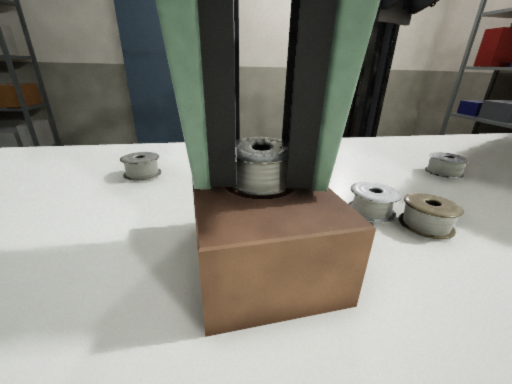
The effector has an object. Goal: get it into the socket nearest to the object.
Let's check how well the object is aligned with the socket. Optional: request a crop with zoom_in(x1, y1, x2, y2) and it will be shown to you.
zoom_in(210, 90, 350, 230)
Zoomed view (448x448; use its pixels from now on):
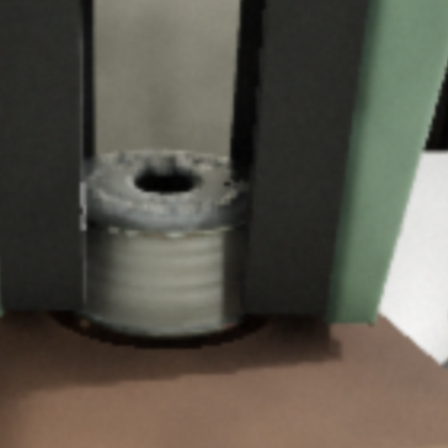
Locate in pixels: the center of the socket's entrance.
x=160, y=296
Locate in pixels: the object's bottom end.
x=160, y=289
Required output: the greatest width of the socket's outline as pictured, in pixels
235
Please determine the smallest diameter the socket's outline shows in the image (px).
94
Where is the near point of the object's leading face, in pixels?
x=159, y=344
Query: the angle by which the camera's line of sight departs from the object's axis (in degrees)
63
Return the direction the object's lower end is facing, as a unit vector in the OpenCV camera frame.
[-0.02, 0.87, 0.50]
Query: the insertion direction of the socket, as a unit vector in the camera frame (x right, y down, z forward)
[-0.02, 0.90, 0.43]
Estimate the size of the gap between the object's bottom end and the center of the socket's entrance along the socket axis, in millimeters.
1.4
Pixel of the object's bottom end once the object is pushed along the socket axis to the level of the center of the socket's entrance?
x=160, y=302
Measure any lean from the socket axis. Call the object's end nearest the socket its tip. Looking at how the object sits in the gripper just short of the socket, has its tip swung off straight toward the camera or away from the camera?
Its tip has swung 5° away from the camera.
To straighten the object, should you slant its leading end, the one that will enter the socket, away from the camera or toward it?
toward
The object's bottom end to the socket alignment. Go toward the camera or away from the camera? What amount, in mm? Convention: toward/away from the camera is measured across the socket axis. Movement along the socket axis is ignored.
1.5 mm away
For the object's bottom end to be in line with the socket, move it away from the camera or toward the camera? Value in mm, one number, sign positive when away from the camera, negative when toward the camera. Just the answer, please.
1.5
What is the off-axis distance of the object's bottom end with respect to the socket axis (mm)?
1.5
